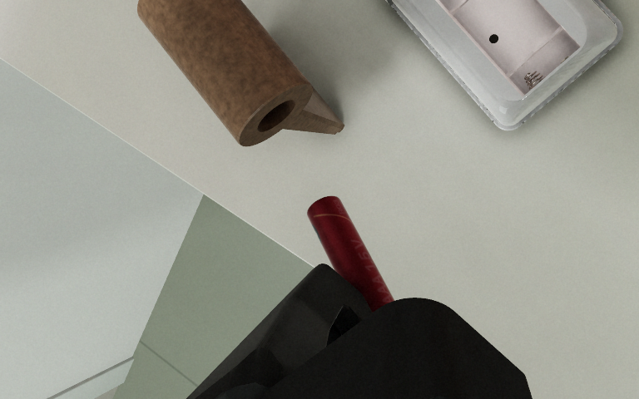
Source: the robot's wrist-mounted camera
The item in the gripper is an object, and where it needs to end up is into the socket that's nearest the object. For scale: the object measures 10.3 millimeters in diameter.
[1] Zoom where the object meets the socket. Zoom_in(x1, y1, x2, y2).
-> zoom_in(160, 0, 510, 350)
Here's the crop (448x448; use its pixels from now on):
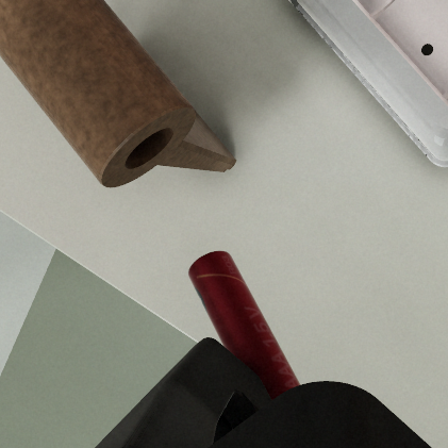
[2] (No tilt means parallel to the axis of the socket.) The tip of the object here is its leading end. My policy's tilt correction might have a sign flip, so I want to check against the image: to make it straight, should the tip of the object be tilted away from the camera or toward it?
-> The tip should be tilted toward the camera.
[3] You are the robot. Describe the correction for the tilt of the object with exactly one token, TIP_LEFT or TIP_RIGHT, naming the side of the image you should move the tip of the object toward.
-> TIP_LEFT
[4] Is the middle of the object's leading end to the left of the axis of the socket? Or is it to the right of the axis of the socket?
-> left
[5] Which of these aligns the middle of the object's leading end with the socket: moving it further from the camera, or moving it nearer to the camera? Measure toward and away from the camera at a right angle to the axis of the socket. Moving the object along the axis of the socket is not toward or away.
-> further
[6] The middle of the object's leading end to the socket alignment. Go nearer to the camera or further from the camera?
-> further
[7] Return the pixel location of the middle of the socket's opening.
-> (149, 148)
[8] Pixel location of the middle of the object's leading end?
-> (206, 259)
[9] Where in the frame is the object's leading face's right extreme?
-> (226, 247)
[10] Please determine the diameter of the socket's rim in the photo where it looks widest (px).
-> 60 px
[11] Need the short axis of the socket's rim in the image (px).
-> 19 px
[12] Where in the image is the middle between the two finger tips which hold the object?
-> (226, 370)
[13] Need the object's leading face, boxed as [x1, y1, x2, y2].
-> [185, 245, 227, 273]
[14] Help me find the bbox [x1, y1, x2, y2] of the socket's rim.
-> [124, 128, 173, 169]
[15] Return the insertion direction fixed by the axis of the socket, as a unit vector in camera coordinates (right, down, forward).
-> [-0.62, -0.77, 0.18]
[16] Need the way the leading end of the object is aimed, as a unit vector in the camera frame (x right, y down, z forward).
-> [-0.41, -0.78, 0.47]
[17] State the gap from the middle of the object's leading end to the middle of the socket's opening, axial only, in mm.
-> 29 mm
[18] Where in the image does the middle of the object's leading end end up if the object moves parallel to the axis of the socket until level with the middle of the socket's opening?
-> (124, 157)
